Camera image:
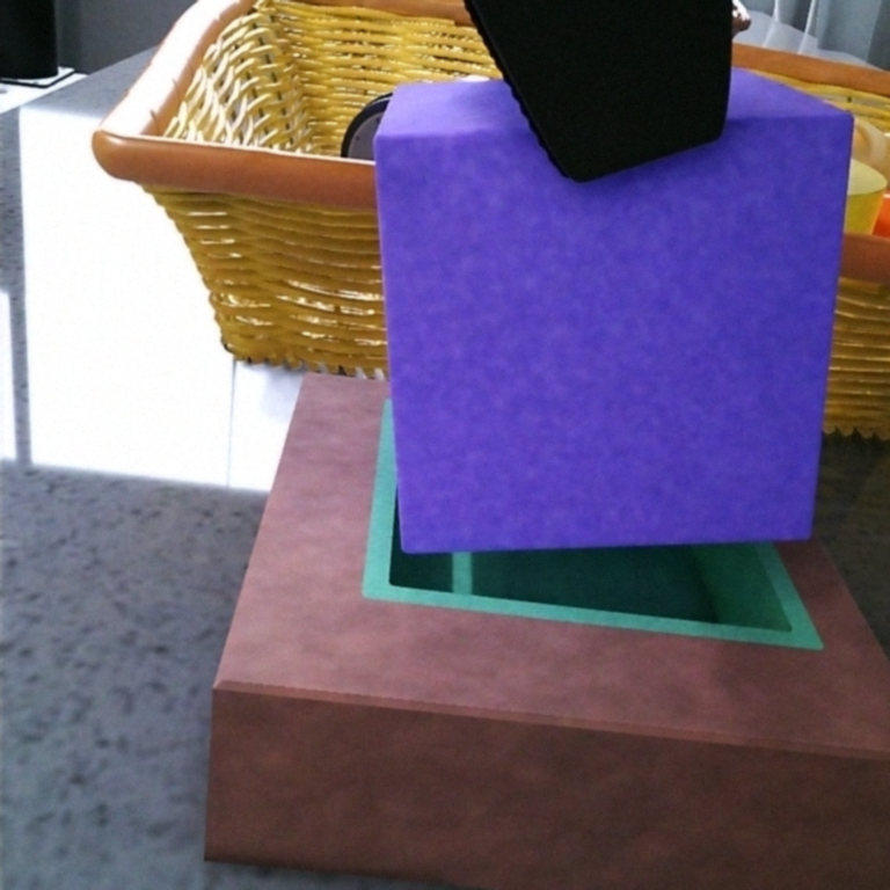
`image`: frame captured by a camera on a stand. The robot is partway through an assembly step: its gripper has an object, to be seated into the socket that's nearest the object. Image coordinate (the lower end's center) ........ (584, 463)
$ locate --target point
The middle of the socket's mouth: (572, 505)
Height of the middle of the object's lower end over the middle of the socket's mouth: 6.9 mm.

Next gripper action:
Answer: Tilt the object's top 11° right, pivoting on its lower end. Move the object 0.29 cm towards the camera. Then slide it straight in.
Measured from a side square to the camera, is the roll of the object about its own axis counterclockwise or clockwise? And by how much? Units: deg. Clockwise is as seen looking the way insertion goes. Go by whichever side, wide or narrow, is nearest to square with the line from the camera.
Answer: counterclockwise, 6°
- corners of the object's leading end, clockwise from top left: (415, 404), (722, 391), (812, 542), (401, 557)
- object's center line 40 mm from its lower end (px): (585, 227)
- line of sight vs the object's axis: 65°
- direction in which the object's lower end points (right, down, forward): [0.05, 0.91, 0.41]
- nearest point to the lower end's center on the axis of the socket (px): (580, 470)
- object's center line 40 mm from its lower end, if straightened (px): (634, 233)
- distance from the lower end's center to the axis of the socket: 0.29 cm
